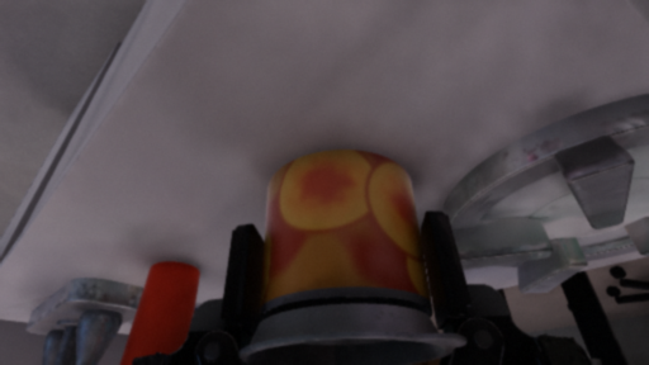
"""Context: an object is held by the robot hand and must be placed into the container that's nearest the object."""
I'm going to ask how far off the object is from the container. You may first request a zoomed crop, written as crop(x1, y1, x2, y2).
crop(160, 25, 500, 365)
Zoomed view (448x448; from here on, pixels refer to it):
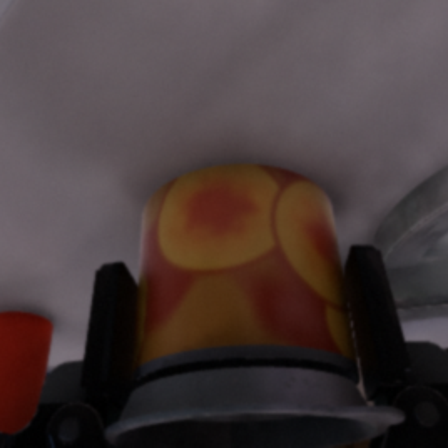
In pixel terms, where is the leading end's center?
(242, 397)
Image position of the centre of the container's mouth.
(245, 388)
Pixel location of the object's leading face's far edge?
(244, 417)
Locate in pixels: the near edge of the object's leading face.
(241, 366)
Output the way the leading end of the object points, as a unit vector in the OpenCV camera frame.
[-0.03, -0.82, 0.57]
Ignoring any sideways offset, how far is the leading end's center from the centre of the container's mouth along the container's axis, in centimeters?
0.46 cm
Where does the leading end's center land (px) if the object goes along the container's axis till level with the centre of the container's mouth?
(242, 378)
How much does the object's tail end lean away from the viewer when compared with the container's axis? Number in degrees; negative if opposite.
-1
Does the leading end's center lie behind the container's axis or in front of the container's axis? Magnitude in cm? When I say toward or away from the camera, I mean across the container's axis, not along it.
In front, 1.20 cm
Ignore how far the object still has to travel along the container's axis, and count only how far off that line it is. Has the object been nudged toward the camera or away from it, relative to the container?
Toward it
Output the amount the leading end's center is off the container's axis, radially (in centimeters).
1.21 cm
